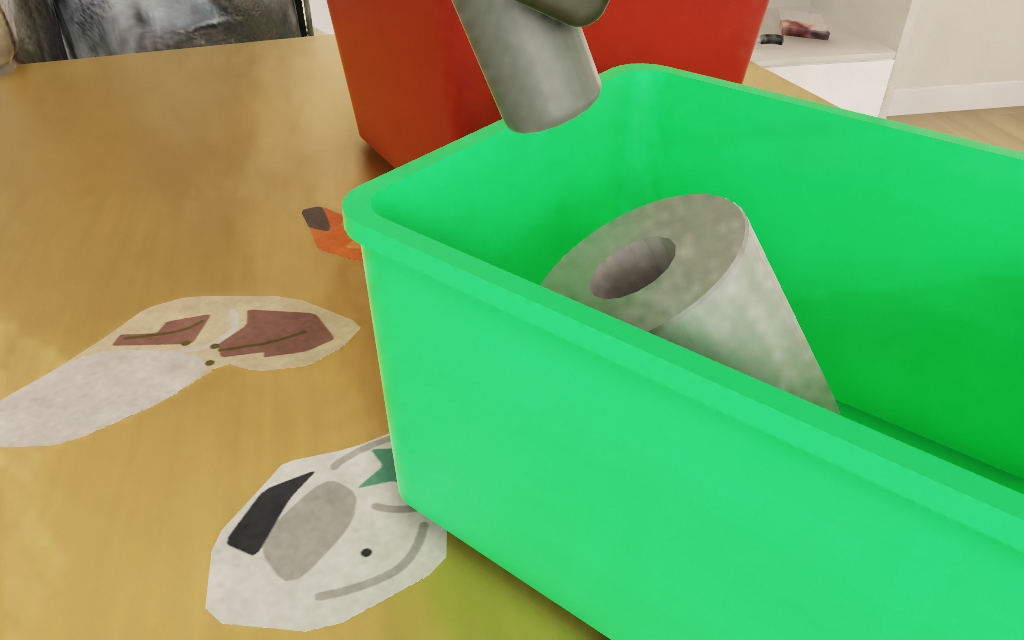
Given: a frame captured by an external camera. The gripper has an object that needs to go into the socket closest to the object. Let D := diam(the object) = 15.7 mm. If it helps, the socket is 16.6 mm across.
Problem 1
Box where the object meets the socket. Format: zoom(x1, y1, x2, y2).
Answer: zoom(380, 0, 780, 400)
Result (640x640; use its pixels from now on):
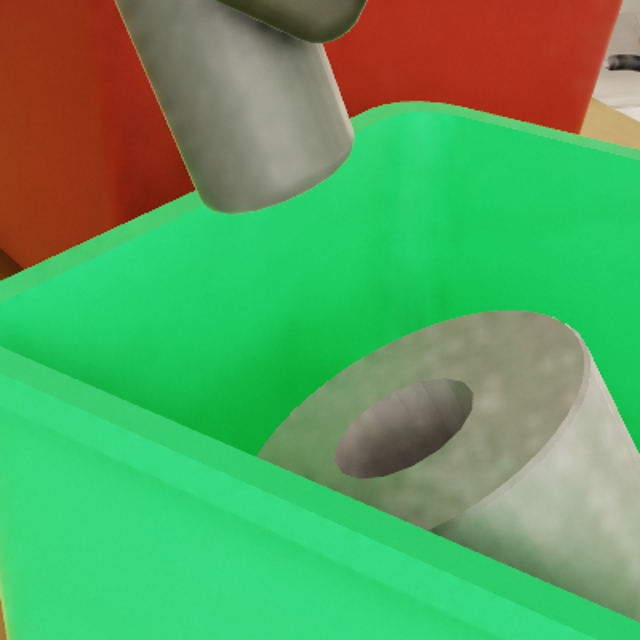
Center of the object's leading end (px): (281, 181)
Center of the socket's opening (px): (402, 427)
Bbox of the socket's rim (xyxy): [335, 379, 472, 478]
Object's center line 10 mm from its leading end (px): (243, 83)
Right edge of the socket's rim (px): (470, 387)
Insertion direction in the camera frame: [0.51, 0.73, 0.46]
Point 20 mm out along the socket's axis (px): (316, 280)
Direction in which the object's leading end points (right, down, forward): [0.39, 0.79, 0.48]
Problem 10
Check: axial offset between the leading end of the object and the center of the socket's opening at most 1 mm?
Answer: No
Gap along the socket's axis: 32.0 mm
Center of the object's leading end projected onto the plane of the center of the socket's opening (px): (426, 431)
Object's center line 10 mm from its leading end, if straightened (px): (229, 90)
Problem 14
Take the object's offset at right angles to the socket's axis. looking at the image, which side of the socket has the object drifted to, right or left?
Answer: right
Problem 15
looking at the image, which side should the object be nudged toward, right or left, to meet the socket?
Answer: left
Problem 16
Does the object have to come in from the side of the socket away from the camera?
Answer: No
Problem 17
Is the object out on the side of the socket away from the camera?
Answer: No
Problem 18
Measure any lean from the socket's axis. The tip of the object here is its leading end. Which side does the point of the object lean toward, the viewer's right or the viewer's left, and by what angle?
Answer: The viewer's left, 8°
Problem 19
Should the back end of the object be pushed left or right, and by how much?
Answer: Left, 8°
